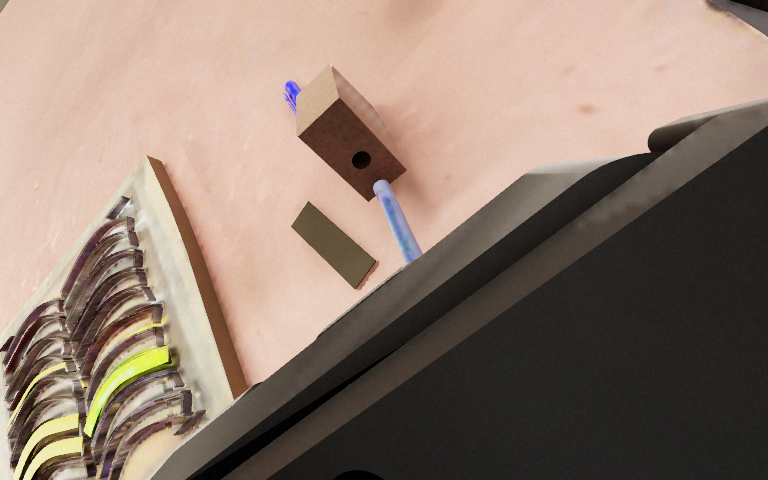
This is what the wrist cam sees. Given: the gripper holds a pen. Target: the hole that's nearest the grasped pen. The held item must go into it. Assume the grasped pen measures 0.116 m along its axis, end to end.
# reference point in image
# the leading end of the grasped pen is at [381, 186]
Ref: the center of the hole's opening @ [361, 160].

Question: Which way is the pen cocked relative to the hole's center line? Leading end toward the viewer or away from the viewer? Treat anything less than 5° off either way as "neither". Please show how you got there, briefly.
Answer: If it were straight, the pen would be seen about 31° from end-on
It's seen about 41° from end-on
Its rear end leans 41 - 31 = 10° away from the viewer, so its leading end points toward the viewer
Answer: Toward

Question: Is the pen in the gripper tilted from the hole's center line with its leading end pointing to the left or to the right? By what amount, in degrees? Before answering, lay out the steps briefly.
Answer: Leading end at [381, 186]
30 mm back along its center line: [402, 232]
If it were straight, that would be at [394, 224]
The difference has a component of 6.1 px to the right
At about 2.56 px/mm, that's 6.1 / 2.56 = 2.4 mm
Its rear end leans asin(2.4 / 30) = 5° that way, so its leading end points to the left
Answer: 5° left

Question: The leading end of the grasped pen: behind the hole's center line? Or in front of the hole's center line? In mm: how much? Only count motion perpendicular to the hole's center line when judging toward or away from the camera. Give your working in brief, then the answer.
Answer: Leading end at [381, 186], hole at [361, 160]
Gap along the axis ≈ 5.5 mm
Pushed straight in, it lands at [379, 180]
Its miss has a component of 25.0 px away from the viewer
Scale that way ≈ 2.0 px/mm
Offset = 25.0 / 2.0 = 12.5 mm
Answer: 12.5 mm behind

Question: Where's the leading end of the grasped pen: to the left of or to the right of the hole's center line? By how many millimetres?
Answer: 4.6 mm right

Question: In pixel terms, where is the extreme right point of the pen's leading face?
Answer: [389, 183]

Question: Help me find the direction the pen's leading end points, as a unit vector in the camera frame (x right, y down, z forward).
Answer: [-0.29, -0.69, 0.66]
